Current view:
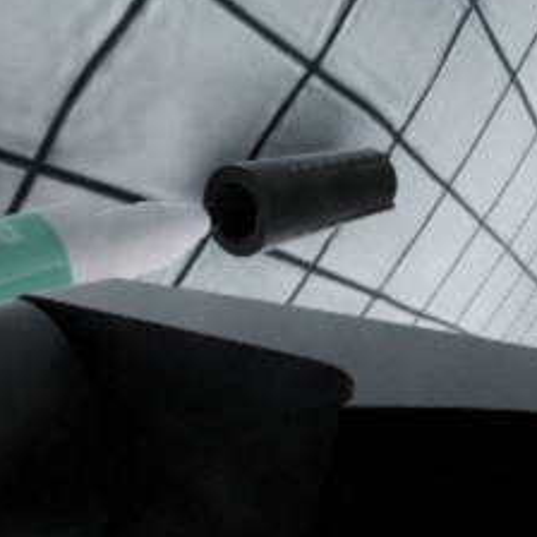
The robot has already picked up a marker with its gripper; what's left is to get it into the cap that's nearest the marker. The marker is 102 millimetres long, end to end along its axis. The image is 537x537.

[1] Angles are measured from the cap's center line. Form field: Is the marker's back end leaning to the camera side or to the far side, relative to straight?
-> The back end leans 3° to the camera side.

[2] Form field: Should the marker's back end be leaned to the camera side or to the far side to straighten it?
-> The back end should be leaned 3° to the far side.

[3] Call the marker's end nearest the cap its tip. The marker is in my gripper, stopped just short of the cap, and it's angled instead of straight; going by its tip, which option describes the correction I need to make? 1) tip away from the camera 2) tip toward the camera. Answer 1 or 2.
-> 2

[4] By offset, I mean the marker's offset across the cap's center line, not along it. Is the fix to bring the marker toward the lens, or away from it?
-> Away from the lens, 4.0 mm.

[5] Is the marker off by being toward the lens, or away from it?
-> Toward the lens, 4.0 mm.

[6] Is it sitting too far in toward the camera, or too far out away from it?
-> Too far in toward the camera

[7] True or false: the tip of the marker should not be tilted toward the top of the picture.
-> True
